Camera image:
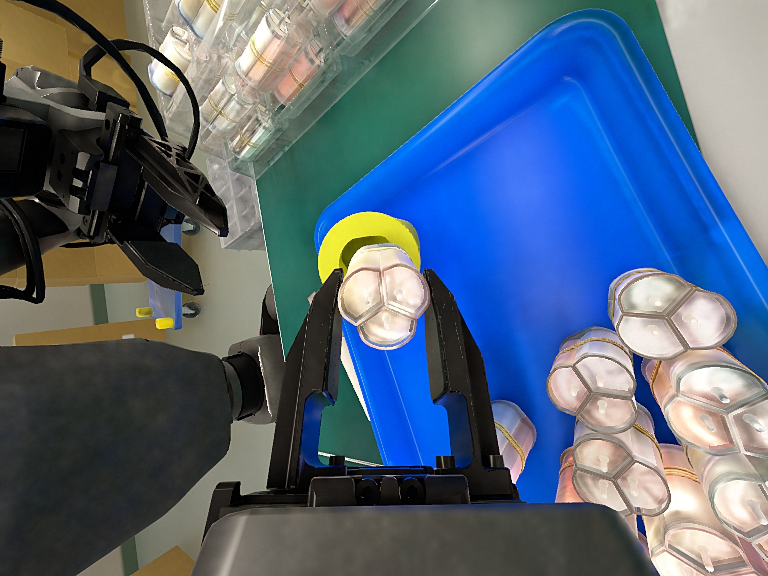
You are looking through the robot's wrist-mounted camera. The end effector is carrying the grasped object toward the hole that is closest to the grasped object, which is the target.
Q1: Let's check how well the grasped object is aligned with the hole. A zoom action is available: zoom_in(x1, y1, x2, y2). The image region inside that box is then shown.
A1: zoom_in(310, 200, 440, 330)
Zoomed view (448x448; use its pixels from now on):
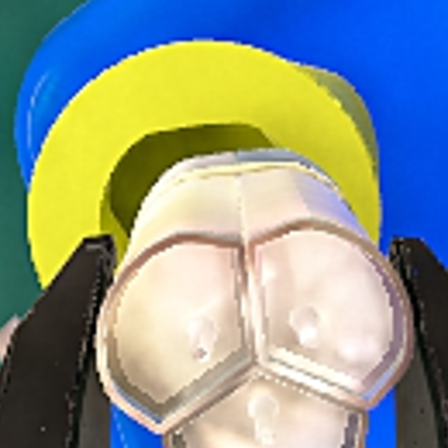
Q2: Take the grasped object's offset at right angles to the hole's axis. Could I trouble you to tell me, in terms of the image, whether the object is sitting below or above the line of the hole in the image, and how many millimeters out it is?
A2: Below, 2.7 mm
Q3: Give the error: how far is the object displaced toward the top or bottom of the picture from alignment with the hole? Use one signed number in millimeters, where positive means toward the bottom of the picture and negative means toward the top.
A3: +2.7 mm
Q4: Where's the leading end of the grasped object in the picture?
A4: (246, 255)
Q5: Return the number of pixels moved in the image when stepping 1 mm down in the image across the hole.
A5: 5.4
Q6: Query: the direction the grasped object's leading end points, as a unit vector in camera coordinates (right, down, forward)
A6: [-0.03, -0.23, 0.97]
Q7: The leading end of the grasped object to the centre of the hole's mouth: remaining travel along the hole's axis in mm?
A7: Unclear from nearly end-on: probably 15 to 35 mm. A side view would settle it.
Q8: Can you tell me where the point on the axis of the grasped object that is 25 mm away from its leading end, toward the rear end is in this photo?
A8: (249, 287)
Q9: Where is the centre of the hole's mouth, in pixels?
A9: (207, 223)
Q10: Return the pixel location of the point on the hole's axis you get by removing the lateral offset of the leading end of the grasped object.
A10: (212, 240)
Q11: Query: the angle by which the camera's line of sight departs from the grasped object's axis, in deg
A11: 11°
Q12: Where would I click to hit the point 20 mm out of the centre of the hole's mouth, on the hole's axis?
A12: (213, 243)
